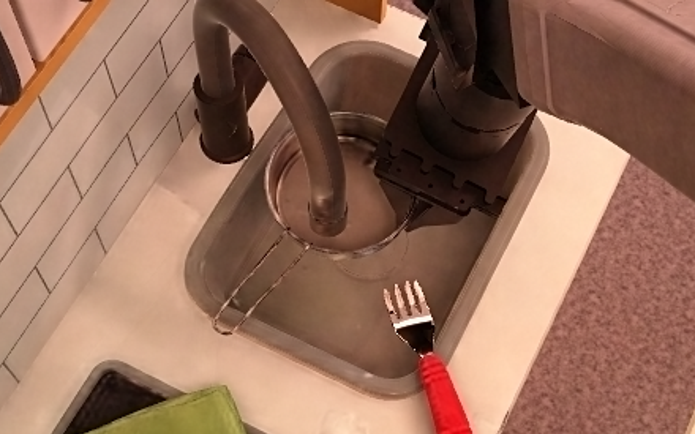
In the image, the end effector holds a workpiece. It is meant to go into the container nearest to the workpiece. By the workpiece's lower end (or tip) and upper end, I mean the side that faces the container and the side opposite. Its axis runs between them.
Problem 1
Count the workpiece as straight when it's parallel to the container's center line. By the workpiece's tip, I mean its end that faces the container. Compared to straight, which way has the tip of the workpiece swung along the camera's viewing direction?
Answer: Away from the camera

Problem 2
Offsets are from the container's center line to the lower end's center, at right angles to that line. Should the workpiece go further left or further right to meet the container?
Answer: right

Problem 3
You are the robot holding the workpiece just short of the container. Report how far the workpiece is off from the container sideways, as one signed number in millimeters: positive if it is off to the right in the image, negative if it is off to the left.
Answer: -20.4 mm
